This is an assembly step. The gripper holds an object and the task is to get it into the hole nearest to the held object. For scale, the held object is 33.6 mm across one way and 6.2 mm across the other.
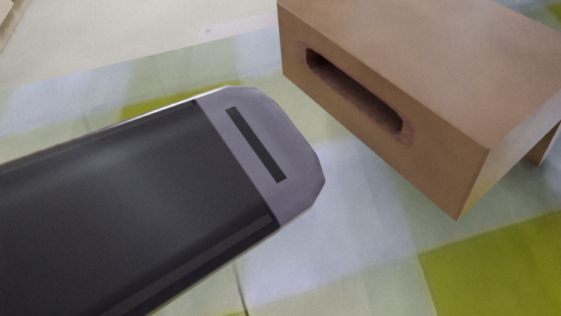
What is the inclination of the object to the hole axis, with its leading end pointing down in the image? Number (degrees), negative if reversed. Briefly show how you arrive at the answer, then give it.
Leading end at (294, 131)
30 mm back along its center line: (144, 204)
If it were straight, that would be at (146, 206)
The difference has a component of 2.4 px up in the image
At about 5.83 px/mm, that's 2.4 / 5.83 = 0.4 mm
Its rear end leans asin(0.4 / 30) = 1° that way, so its leading end points down in the image
=> 1
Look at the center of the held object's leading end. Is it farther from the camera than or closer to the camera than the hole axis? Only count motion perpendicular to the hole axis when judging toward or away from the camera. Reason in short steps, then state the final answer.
Leading end at (294, 131), hole at (349, 88)
Gap along the axis ≈ 15.3 mm
Pushed straight in, it lands at (347, 104)
Its miss has a component of 8.5 px farther from the camera
Scale that way ≈ 2.19 px/mm
Offset = 8.5 / 2.19 = 3.9 mm
=> Farther
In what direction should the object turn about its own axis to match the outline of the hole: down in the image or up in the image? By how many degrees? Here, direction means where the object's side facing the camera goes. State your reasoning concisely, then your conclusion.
Across its leading end, its midline runs from (263, 91) to (328, 175)
Matched to the hole, that would run from (264, 101) to (330, 166)
So it's rolled about 15° down in the image
=> Up, 15°
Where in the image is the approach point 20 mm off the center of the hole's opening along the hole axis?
(274, 124)
